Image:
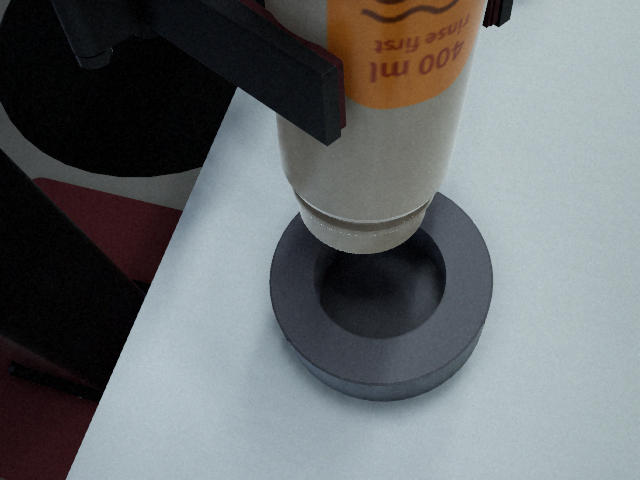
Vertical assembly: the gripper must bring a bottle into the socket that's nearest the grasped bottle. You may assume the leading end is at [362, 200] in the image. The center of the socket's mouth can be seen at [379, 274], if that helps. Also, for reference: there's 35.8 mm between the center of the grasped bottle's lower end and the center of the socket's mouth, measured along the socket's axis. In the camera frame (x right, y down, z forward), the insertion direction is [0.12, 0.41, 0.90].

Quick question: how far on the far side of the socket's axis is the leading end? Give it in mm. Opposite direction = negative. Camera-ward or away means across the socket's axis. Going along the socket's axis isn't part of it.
15.8
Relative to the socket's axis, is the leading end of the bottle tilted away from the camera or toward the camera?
Toward
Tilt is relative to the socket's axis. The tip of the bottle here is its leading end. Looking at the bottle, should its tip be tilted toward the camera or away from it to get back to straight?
away
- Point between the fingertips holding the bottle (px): [428, 46]
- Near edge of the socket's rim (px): [387, 338]
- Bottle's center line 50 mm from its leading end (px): [367, 105]
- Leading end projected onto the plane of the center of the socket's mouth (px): [367, 240]
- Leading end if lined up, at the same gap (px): [375, 237]
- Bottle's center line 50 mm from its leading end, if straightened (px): [351, 123]
